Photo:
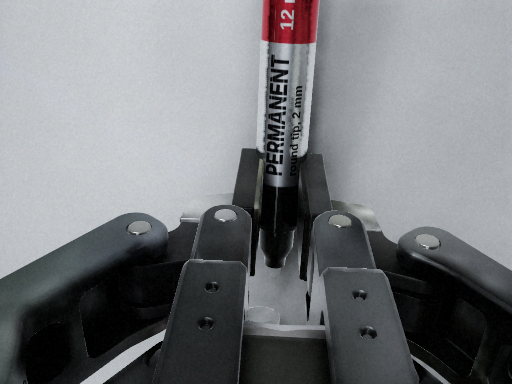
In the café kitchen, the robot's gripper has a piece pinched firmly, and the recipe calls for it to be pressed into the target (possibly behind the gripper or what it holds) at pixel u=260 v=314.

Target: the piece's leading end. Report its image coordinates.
(273, 278)

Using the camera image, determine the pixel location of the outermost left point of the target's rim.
(243, 313)

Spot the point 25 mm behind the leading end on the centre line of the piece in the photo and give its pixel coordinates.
(277, 211)

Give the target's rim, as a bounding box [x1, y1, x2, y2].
[243, 307, 277, 322]

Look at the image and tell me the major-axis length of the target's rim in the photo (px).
34

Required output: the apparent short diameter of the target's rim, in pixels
15

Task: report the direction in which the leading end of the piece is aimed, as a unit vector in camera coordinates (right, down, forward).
[-0.04, 0.92, 0.40]

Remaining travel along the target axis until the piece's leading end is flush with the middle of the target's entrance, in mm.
13.2 mm

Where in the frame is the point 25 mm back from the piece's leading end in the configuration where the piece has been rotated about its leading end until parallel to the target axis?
(276, 205)

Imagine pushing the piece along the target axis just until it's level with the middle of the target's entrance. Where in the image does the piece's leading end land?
(272, 315)

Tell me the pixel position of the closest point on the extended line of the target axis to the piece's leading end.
(261, 278)

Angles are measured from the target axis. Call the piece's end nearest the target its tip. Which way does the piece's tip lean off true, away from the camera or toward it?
Away

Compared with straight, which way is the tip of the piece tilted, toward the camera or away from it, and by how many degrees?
Away from the camera, 11.0°
